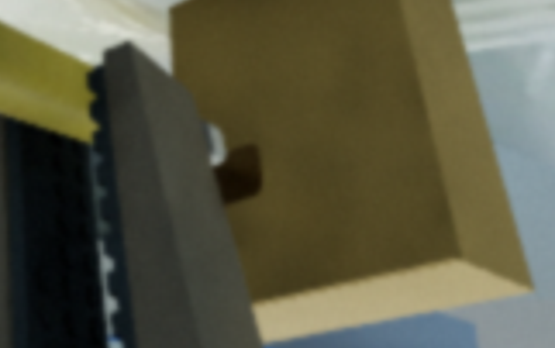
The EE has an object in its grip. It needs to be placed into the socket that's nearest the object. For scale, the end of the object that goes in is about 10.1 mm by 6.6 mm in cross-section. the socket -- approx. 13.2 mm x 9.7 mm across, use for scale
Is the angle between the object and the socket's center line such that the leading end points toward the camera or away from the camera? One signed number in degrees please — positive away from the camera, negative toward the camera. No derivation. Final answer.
19
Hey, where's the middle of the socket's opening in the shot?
(233, 175)
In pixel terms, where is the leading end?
(201, 151)
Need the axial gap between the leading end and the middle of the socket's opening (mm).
10.4 mm
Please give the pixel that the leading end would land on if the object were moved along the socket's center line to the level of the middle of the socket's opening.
(237, 166)
